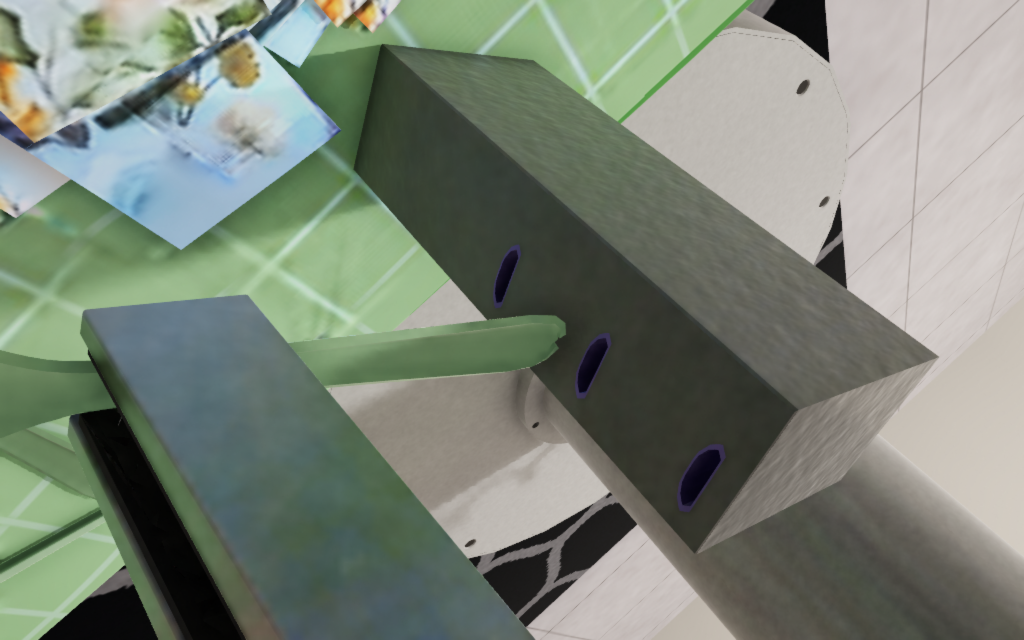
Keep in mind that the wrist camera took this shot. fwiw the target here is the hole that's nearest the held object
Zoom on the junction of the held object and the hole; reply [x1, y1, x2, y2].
[280, 120, 690, 530]
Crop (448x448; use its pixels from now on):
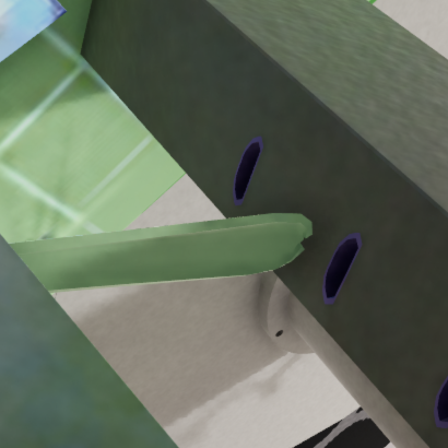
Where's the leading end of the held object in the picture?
(304, 238)
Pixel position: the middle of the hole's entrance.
(339, 266)
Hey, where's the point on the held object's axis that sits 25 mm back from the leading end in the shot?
(206, 248)
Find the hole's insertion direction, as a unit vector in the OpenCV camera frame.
[0.77, -0.13, 0.62]
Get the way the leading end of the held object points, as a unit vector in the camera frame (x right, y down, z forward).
[0.75, -0.06, 0.66]
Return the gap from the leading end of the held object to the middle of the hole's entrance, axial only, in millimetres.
9.0
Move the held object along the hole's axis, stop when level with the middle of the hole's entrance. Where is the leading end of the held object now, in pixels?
(336, 232)
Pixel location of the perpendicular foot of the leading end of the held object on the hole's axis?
(307, 274)
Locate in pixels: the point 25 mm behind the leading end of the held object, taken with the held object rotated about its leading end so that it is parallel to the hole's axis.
(203, 258)
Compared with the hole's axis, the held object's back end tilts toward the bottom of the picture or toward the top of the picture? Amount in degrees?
4 deg up
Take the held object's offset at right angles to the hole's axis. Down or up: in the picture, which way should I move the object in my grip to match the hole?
down
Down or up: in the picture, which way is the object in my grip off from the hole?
up
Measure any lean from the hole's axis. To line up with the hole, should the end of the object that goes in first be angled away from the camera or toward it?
toward
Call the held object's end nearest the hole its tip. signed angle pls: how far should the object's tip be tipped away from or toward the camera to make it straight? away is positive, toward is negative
-3°
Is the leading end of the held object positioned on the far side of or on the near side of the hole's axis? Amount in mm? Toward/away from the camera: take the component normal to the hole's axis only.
1.5 mm to the near side
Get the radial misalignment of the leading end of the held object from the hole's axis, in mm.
7.3
